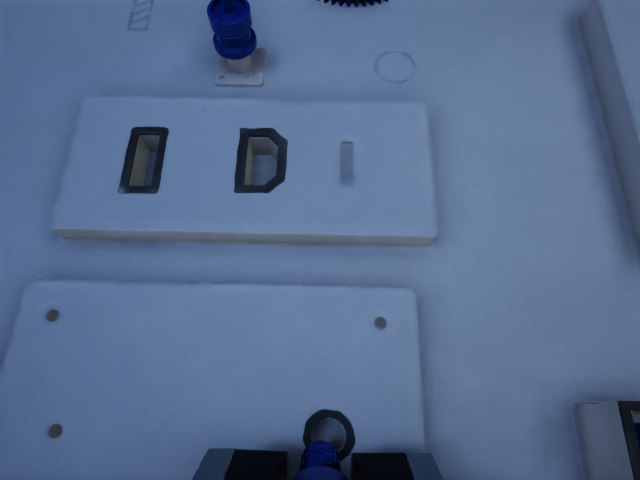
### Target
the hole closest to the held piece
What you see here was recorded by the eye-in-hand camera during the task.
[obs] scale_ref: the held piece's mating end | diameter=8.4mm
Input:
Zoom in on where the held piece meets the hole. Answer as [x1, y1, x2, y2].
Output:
[250, 360, 370, 480]
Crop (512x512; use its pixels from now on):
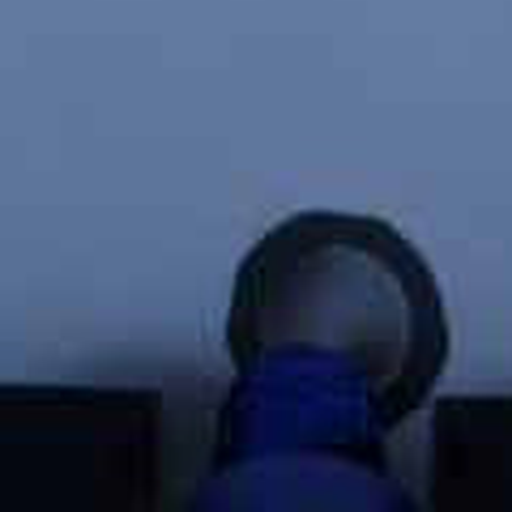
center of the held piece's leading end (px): (300, 422)
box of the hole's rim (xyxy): [260, 246, 411, 409]
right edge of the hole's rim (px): (411, 325)
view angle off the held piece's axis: 20°
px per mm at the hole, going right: 17.1

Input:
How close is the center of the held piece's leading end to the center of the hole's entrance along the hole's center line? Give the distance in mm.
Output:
Hard to tell from nearly end-on: roughly 3 to 17 mm. A side view would settle it.
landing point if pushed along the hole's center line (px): (300, 405)

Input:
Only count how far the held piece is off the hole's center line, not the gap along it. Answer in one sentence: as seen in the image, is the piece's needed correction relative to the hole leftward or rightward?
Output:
Its needed correction is rightward.

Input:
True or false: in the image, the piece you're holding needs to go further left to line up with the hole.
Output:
False

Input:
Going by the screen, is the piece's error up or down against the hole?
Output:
The error is down on the screen.

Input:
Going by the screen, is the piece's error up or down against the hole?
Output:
The error is down on the screen.

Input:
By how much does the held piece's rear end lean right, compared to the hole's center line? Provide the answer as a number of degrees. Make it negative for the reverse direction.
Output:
-2

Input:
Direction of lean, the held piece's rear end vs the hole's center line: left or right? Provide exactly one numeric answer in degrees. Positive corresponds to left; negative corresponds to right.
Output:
2

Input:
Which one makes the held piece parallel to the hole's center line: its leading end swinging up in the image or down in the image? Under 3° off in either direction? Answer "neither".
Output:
down

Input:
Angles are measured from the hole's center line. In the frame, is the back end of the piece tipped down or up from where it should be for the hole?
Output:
down
